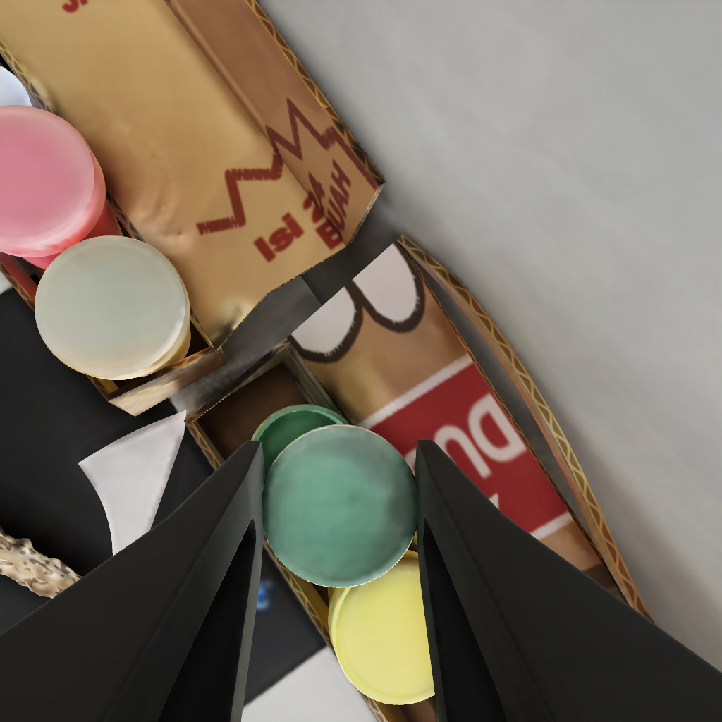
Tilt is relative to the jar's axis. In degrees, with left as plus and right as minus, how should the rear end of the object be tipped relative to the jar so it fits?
-8°

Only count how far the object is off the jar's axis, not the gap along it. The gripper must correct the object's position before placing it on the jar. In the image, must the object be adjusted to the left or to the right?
To the left

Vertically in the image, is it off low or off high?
Low

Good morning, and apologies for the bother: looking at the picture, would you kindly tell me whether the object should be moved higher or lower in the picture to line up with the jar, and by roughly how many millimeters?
Higher, by 7 mm

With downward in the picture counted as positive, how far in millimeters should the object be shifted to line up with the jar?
-7 mm

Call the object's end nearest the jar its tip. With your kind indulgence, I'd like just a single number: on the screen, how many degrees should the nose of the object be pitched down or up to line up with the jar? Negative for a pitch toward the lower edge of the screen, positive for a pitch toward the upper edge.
-2°
